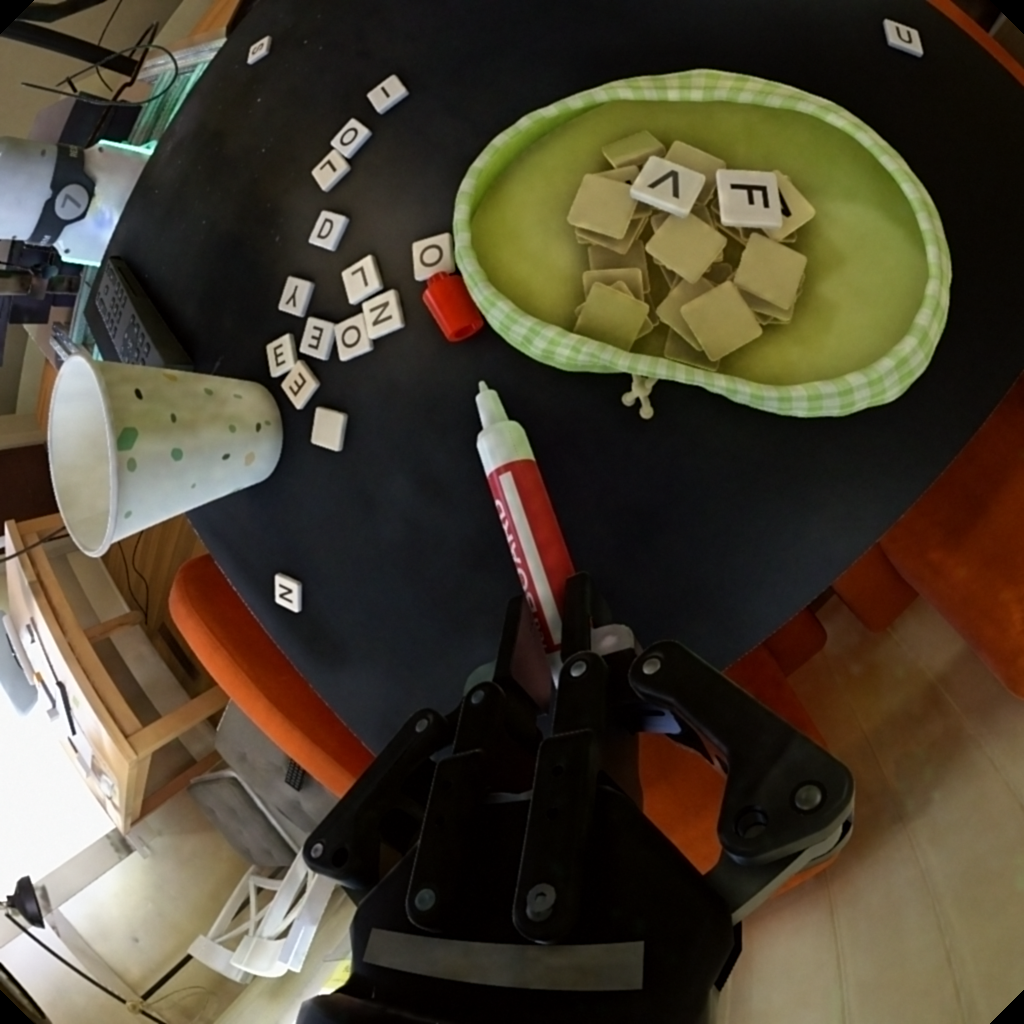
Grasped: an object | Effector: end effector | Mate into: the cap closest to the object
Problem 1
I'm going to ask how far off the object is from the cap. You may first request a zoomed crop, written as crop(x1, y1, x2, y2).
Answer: crop(380, 300, 560, 480)
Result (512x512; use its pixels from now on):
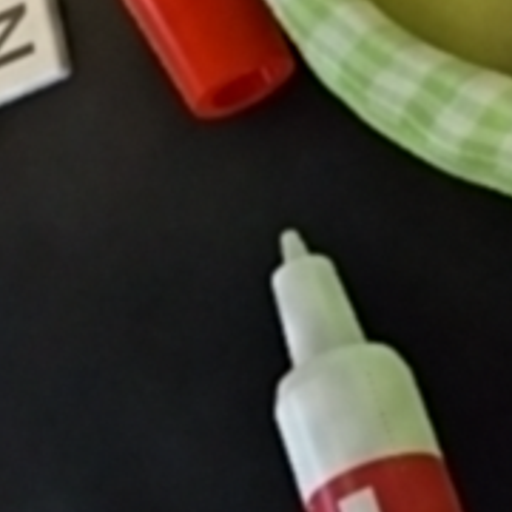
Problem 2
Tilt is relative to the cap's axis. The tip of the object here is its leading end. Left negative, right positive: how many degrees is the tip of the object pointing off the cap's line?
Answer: 7°
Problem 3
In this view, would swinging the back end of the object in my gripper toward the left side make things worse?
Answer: Yes
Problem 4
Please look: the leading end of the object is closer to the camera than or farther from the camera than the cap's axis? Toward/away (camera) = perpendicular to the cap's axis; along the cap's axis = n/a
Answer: closer
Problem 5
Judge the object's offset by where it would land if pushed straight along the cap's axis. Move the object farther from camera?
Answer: Yes
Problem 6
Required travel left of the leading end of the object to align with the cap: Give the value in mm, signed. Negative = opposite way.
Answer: -4
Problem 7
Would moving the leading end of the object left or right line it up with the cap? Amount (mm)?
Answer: right, 4 mm
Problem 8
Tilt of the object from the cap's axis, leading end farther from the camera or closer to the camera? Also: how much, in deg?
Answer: farther, 18 deg
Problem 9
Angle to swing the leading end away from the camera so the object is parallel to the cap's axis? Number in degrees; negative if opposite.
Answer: -18
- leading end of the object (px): (288, 234)
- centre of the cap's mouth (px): (244, 87)
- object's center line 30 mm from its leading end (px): (355, 428)
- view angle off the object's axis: 59 deg
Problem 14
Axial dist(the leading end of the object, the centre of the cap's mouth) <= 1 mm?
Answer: no
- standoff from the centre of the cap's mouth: 24 mm
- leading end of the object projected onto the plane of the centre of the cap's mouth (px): (209, 85)
